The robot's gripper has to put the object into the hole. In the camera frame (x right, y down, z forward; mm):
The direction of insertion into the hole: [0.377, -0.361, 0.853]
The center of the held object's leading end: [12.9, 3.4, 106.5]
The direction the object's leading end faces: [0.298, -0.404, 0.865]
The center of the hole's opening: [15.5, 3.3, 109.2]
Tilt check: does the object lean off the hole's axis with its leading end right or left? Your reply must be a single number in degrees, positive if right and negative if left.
-5
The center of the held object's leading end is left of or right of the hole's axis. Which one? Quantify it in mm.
left, 1 mm
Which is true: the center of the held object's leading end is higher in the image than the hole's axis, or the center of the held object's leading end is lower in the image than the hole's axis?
higher
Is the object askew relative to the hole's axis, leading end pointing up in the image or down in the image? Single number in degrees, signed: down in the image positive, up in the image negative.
-2
